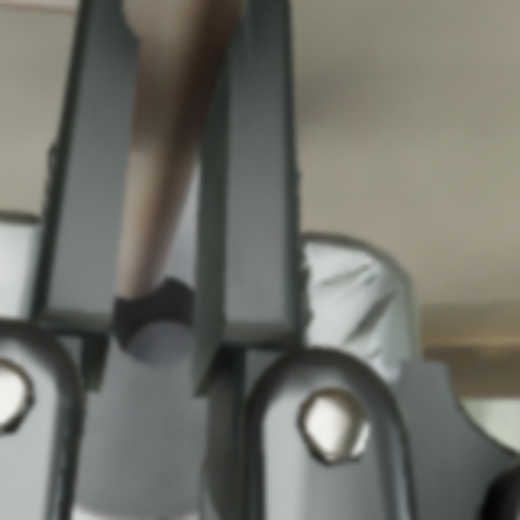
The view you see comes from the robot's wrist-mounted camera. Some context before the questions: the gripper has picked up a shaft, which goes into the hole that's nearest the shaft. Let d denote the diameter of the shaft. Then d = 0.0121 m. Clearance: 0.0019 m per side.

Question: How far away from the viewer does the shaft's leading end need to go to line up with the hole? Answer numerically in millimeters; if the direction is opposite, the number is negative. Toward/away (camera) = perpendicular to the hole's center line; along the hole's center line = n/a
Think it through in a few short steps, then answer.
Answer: Leading end at (130, 265), hole at (157, 318)
Gap along the axis ≈ 10.7 mm
Pushed straight in, it lands at (136, 295)
Its miss has a component of 26.6 px away from the viewer
Scale that way ≈ 5.4 px/mm
Offset = 26.6 / 5.4 = 4.9 mm
So: -4.9
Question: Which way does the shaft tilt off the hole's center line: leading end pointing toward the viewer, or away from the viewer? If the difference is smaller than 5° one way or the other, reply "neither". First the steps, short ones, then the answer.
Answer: Leading end at (130, 265)
50 mm back along its center line: (160, 114)
If it were straight, that would be at (92, 68)
The difference has a component of 51.1 px toward the viewer
At about 6.16 px/mm, that's 51.1 / 6.16 = 8.3 mm
Its back end leans asin(8.3 / 50) = 10° that way, so its leading end points away from the viewer
So: Away
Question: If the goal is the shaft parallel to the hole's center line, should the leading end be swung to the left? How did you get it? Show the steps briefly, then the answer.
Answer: Leading end at (130, 265)
50 mm back along its center line: (160, 114)
If it were straight, that would be at (92, 68)
The difference has a component of 58.3 px to the right
At about 8.08 px/mm, that's 58.3 / 8.08 = 7.2 mm
Its back end leans asin(7.2 / 50) = 8° that way, so its leading end points to the left
So: No
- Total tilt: 13°
